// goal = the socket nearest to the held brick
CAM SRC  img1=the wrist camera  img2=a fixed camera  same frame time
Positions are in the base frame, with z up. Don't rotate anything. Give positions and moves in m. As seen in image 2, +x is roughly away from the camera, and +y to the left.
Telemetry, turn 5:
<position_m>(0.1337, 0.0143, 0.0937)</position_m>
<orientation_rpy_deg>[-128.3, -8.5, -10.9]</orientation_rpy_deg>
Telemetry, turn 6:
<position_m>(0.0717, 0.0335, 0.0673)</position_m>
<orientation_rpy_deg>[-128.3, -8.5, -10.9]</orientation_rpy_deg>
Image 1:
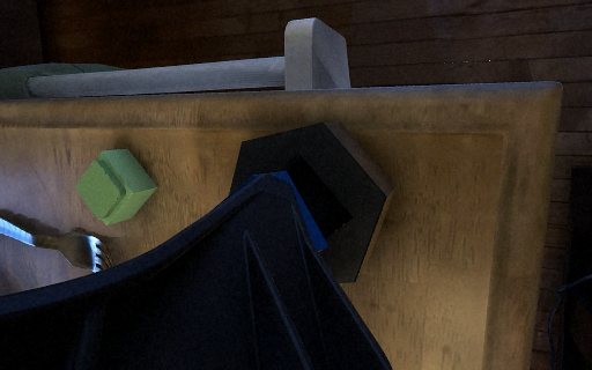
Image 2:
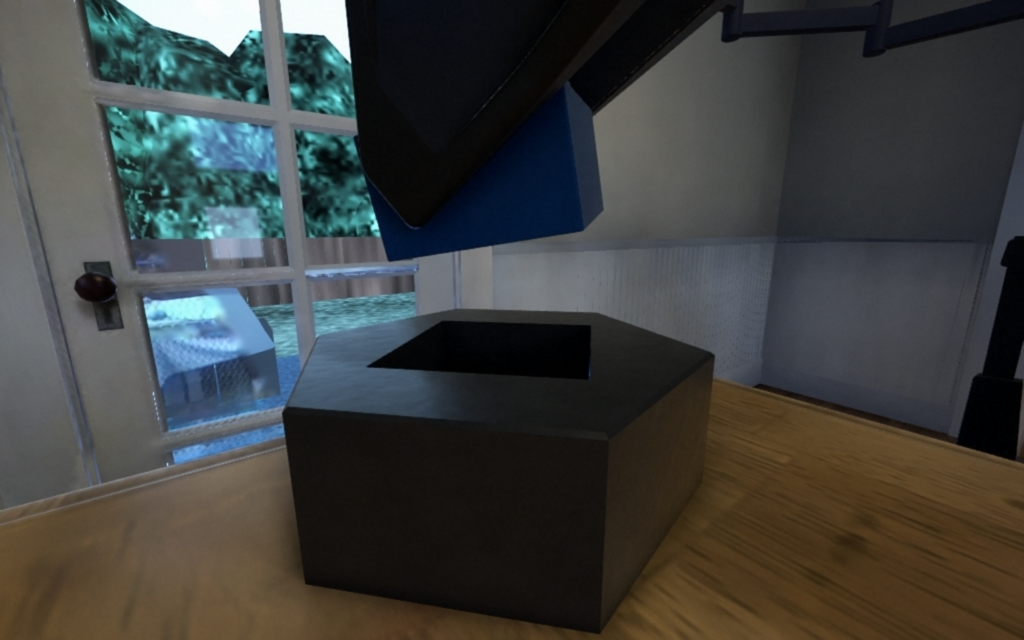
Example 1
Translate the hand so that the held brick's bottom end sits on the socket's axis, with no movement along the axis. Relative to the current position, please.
(0.0006, 0.0024, 0.0000)
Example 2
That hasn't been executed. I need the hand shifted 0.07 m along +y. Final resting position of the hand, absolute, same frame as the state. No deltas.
(0.0717, 0.1035, 0.0673)
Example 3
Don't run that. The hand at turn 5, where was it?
(0.1337, 0.0143, 0.0937)
